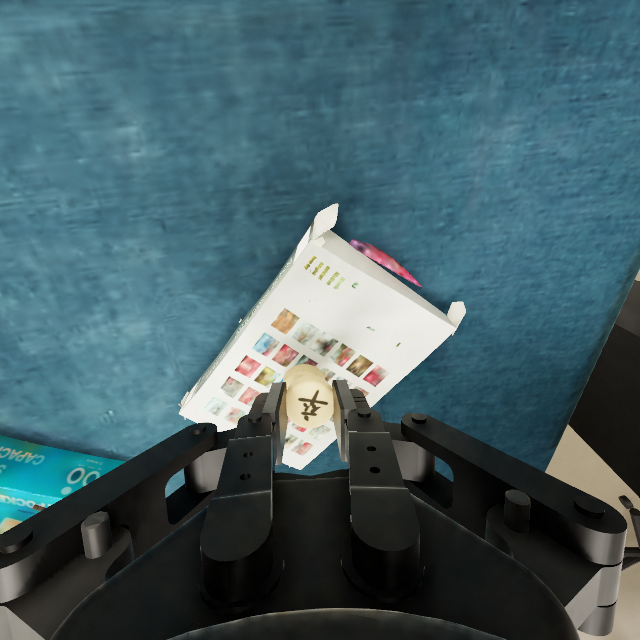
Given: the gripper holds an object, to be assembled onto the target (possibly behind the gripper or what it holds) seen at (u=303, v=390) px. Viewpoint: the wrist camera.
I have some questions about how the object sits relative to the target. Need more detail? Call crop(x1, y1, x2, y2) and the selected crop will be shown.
crop(250, 330, 370, 450)
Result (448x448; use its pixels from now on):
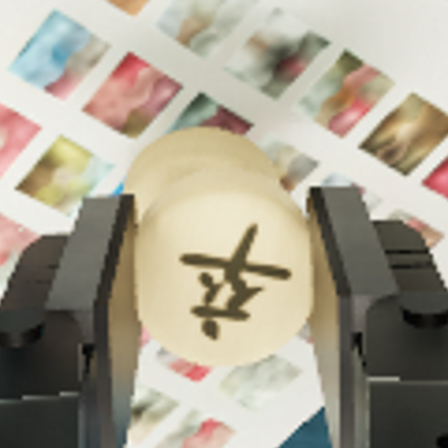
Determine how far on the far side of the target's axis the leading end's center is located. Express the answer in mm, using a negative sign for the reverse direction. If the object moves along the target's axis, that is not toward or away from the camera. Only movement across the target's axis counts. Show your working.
Leading end at (223, 252), target at (201, 226)
Gap along the axis ≈ 15.3 mm
Pushed straight on, it lands at (223, 184)
Its miss has a component of 42.4 px toward the camera
Scale that way ≈ 5.16 px/mm
Offset = 42.4 / 5.16 = 8.2 mm
=> -8.2
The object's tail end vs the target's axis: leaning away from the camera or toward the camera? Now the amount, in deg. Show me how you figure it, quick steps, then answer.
Leading end at (223, 252)
10 mm back along its center line: (224, 281)
If it were straight, that would be at (223, 303)
The difference has a component of 19.2 px toward the camera
At about 5.73 px/mm, that's 19.2 / 5.73 = 3.4 mm
Its tail end leans asin(3.4 / 10) = 20° that way, so its leading end points away from the camera
=> 20 deg toward
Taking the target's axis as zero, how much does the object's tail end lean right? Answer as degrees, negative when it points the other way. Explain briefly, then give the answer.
Leading end at (223, 252)
10 mm back along its center line: (224, 281)
If it were straight, that would be at (223, 303)
The difference has a component of 0.2 px right
At about 7.56 px/mm, that's 0.2 / 7.56 = 0.0 mm
Its tail end leans asin(0.0 / 10) = 0° that way
=> 0
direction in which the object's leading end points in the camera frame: [-0.04, -0.13, 0.99]
